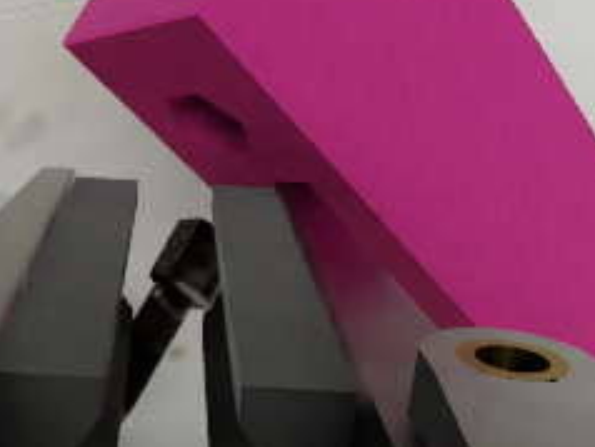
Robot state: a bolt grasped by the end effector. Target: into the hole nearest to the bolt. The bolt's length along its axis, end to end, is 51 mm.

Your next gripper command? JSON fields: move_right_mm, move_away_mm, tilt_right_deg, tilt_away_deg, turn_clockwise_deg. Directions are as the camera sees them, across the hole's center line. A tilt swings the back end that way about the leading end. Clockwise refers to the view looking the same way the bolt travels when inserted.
{"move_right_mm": -7.0, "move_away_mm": -1.4, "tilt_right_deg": 0, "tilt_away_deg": 3, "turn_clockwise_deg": 0}

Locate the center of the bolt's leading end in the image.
[210, 236]

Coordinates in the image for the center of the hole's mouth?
[209, 125]

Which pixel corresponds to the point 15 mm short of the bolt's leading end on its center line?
[155, 335]

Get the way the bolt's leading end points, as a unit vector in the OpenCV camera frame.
[0.46, -0.86, 0.23]

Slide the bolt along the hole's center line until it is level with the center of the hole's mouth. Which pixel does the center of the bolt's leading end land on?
[254, 157]

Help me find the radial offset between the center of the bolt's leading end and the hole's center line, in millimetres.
7
